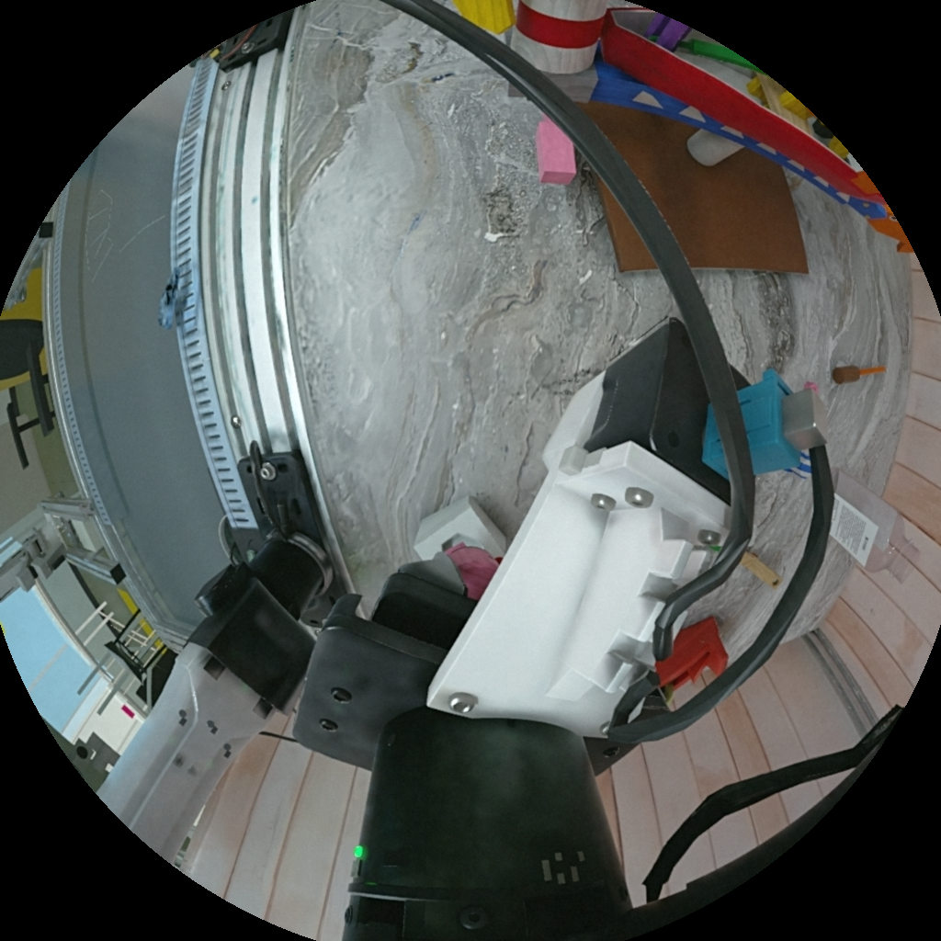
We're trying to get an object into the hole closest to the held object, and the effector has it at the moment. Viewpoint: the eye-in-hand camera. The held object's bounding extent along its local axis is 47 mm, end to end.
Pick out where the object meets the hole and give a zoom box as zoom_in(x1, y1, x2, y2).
zoom_in(410, 470, 550, 610)
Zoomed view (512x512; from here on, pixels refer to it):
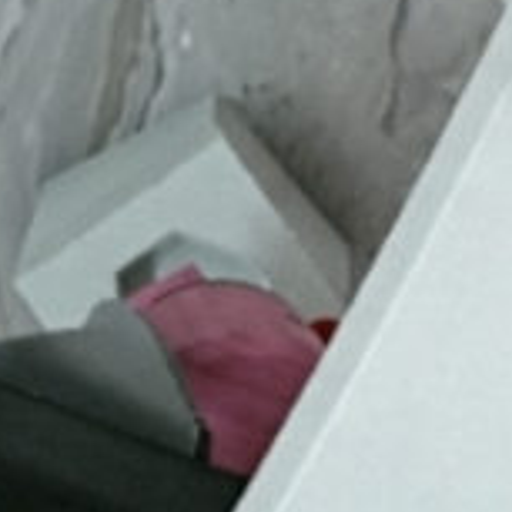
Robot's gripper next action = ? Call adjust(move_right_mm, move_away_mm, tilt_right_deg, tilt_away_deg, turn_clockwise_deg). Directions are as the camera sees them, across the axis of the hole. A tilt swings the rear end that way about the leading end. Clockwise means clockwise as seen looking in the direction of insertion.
adjust(0.4, 2.4, -2, 0, 0)
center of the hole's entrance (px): (196, 320)
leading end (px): (203, 353)
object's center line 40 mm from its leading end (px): (238, 441)
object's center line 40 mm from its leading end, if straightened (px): (229, 445)
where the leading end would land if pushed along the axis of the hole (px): (191, 308)
